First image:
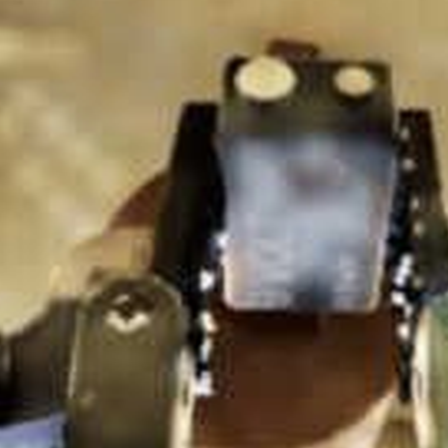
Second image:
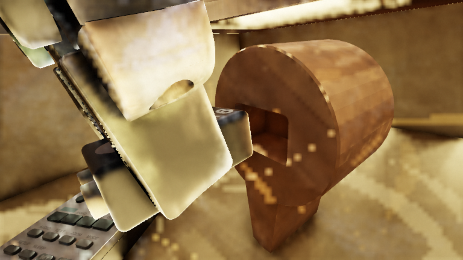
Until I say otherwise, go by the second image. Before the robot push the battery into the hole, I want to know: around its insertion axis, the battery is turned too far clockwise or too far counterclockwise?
Too far counterclockwise
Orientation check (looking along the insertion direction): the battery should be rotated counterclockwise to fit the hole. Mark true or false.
False
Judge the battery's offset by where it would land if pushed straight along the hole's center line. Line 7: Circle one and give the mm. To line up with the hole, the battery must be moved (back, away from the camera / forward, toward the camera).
Forward, toward the camera, 6 mm
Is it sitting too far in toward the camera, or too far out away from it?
Too far out away from it
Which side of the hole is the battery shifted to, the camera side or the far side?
The far side, 6 mm.
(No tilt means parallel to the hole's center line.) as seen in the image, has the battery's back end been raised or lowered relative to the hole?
it's been lowered.
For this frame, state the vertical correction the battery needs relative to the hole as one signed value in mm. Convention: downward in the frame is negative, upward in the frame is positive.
-5 mm
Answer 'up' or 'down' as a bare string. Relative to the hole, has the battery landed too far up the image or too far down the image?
up
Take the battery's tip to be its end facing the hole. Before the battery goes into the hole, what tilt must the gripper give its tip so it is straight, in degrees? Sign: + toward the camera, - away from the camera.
+3°
